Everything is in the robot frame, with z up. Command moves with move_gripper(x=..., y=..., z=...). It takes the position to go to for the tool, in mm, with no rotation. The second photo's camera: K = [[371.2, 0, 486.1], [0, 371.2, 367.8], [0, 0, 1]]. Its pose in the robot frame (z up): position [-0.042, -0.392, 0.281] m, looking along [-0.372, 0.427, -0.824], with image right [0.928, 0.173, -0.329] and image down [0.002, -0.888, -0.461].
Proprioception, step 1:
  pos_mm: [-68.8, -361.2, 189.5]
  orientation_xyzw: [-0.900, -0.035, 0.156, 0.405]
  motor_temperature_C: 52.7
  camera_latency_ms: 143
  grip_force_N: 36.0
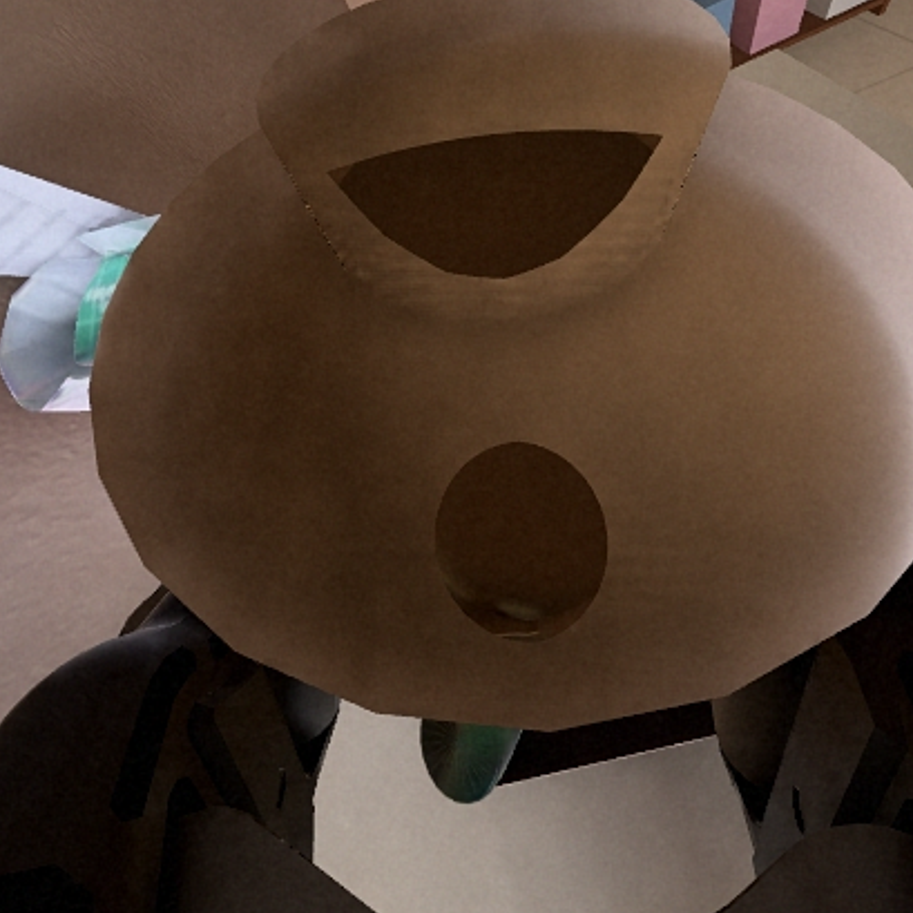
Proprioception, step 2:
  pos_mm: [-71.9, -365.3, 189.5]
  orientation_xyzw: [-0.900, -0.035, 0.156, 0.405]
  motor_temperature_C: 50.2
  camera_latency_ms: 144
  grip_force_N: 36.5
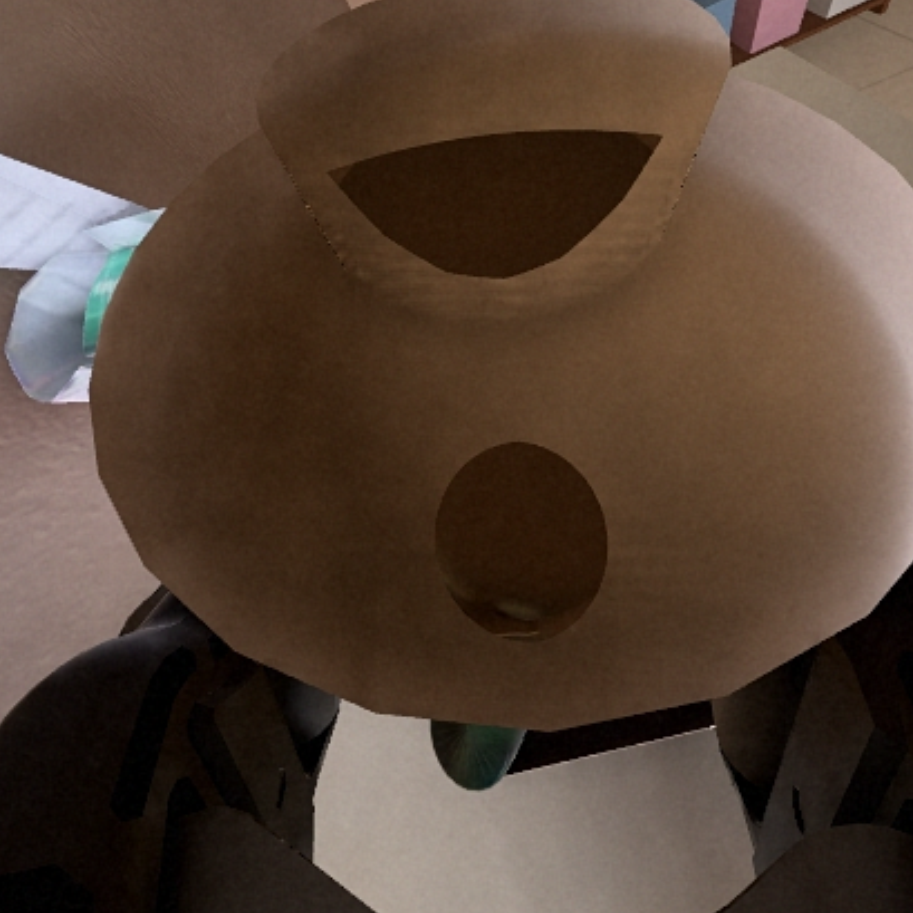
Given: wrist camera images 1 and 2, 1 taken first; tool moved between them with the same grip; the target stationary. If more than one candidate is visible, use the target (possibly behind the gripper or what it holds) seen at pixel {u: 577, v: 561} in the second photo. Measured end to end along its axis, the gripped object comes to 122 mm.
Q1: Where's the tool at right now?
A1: [-71.9, -365.3, 189.5]

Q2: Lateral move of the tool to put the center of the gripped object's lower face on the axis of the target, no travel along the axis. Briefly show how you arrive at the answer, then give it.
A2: Now at [-71.9, -365.3, 189.5]
Move by [10.9, -13.9, 0.0]
x: -71.9 + 10.9 = -61.0
y: -365.3 - 13.9 = -379.2
z: 189.5 + 0.0 = 189.5
=> move_gripper(x=-61.0, y=-379.2, z=189.5)

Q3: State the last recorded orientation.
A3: [-0.900, -0.035, 0.156, 0.405]

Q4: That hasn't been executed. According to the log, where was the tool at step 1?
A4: [-68.8, -361.2, 189.5]

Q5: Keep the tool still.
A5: move_gripper(x=-71.9, y=-365.3, z=189.5)
